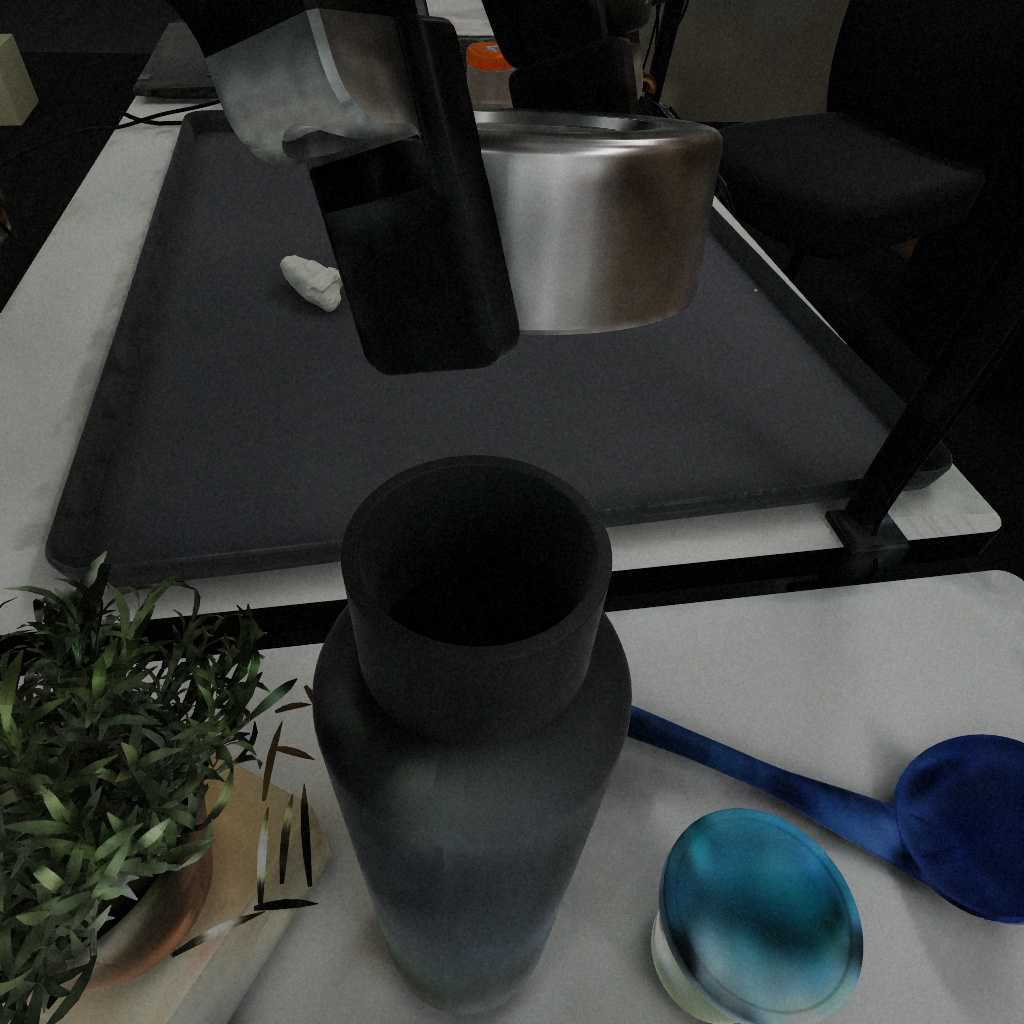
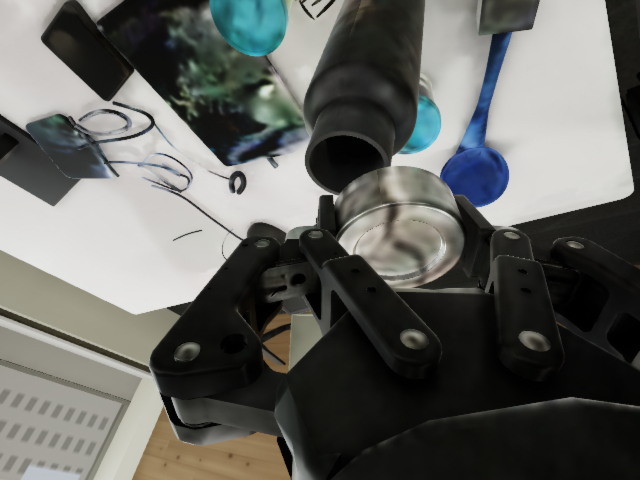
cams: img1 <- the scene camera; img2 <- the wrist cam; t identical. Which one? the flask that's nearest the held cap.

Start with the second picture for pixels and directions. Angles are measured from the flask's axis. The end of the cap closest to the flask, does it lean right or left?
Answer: It leans left.
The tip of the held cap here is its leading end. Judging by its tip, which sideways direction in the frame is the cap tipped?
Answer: Left
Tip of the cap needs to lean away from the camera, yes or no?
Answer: No
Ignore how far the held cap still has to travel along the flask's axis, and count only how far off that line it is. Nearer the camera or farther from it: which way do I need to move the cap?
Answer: Farther from it.
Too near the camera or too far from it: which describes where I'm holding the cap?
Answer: Too near the camera.
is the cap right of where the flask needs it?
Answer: yes
